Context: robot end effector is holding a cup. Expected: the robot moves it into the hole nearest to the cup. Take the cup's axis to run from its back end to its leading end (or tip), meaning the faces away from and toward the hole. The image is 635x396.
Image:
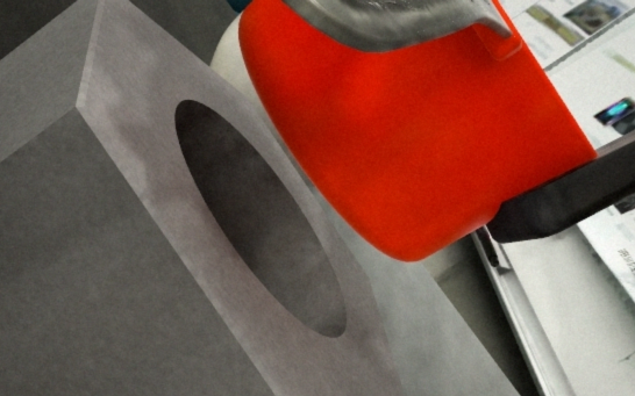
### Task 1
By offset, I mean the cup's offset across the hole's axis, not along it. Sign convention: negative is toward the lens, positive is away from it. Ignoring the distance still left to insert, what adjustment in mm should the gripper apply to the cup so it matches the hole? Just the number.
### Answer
16.8
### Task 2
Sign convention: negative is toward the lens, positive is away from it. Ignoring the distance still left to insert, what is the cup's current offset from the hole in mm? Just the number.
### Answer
-16.8
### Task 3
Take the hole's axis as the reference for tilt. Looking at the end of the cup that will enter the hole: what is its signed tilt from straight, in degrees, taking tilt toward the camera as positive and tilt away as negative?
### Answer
-4°
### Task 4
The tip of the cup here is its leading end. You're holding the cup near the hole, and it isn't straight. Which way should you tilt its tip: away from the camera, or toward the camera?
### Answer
toward
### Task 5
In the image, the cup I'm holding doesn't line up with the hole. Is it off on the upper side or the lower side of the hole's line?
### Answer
upper
